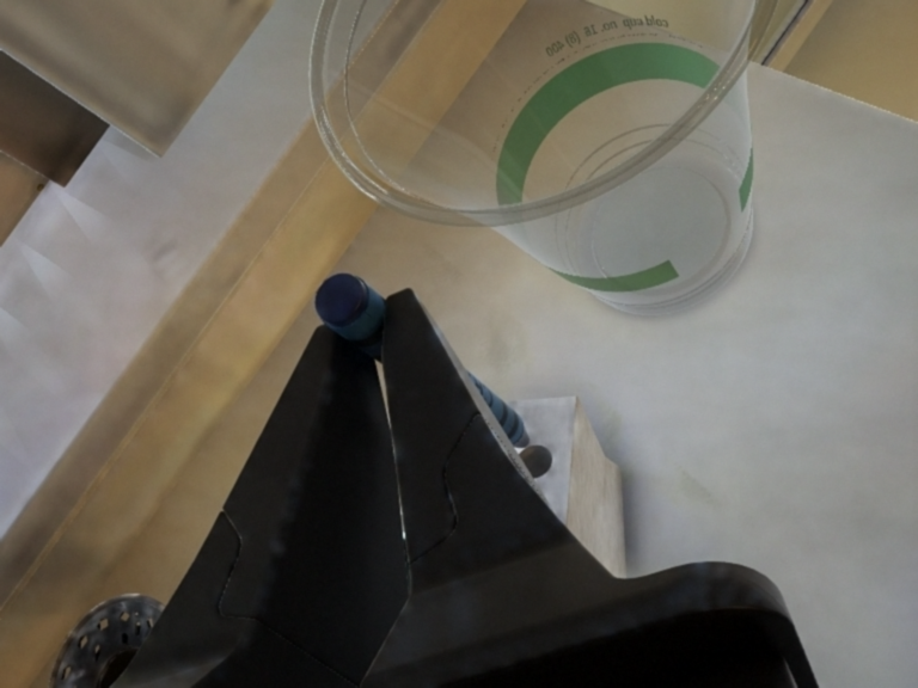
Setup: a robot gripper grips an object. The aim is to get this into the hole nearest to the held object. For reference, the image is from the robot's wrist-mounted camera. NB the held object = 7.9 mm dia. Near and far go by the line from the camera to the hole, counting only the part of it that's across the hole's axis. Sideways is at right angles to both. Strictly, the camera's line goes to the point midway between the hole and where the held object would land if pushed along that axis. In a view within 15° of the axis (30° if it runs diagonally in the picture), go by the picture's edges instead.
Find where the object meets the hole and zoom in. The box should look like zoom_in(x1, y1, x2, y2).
zoom_in(470, 350, 600, 480)
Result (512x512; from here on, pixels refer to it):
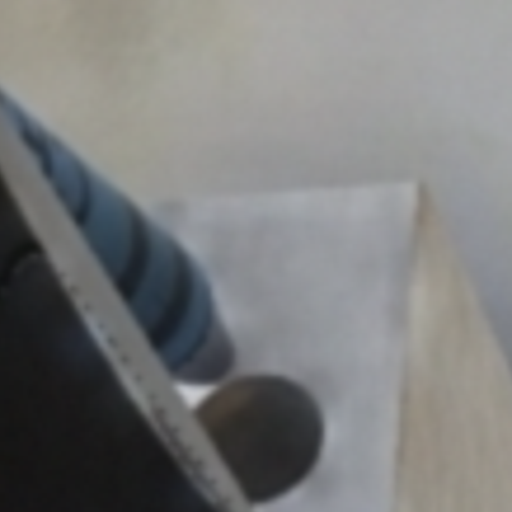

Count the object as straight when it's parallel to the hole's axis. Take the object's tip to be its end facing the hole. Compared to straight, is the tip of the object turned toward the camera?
No

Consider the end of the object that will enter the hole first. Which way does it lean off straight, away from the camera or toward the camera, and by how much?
Away from the camera, 16°

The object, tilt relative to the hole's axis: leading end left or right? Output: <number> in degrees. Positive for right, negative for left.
8

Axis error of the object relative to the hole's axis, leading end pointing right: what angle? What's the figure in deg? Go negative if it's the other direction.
8

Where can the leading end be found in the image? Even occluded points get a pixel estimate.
[207, 357]

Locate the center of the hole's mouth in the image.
[251, 439]

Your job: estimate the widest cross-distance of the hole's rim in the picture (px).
150 px

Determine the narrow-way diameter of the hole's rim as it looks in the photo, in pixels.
125 px

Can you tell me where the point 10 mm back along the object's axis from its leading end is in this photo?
[152, 315]

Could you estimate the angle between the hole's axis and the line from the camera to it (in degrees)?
34°

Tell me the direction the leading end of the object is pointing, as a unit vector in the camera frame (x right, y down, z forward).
[0.36, 0.32, 0.88]

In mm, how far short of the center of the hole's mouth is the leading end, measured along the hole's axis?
9.6 mm

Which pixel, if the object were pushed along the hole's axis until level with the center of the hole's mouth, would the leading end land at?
[256, 442]
